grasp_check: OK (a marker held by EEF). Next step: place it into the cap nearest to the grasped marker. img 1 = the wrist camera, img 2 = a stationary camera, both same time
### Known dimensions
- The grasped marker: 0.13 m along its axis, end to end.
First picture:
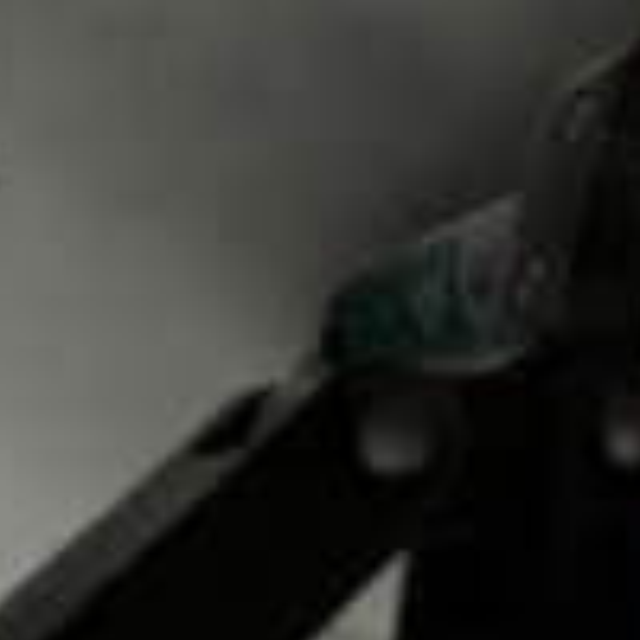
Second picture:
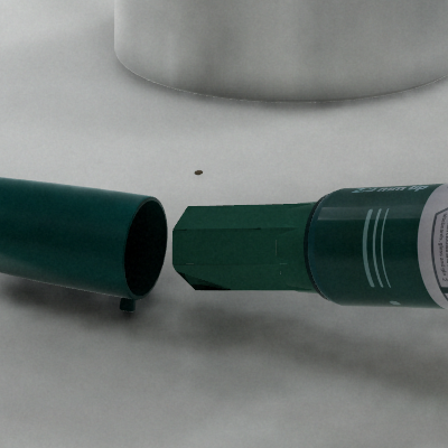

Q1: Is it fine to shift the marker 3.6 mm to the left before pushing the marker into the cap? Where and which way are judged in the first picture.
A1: Not yet. That move goes the wrong way. Swing the marker's back end 9° to the left and 13° toward the top of the picture, pivoting on its leading end. Shift the marker 3.6 mm to the right. Then push it straight in.
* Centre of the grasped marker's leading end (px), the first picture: (369, 324)
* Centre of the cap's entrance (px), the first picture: (375, 351)
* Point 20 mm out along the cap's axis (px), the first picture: (415, 304)
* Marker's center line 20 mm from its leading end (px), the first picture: (423, 309)
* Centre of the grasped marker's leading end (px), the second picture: (197, 248)
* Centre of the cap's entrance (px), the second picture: (145, 248)
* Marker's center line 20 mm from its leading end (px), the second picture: (292, 247)
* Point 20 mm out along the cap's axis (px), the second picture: (249, 266)
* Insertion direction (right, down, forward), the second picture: [-0.89, -0.14, 0.44]
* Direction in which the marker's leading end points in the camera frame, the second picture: [-0.77, 0.03, 0.63]
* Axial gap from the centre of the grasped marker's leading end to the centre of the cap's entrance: 8.4 mm
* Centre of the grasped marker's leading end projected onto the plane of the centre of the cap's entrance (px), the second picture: (154, 241)
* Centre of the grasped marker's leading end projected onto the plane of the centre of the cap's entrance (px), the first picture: (354, 343)

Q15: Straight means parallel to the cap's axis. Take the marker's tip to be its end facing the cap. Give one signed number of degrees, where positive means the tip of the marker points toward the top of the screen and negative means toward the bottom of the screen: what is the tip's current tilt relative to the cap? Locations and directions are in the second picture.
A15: -8
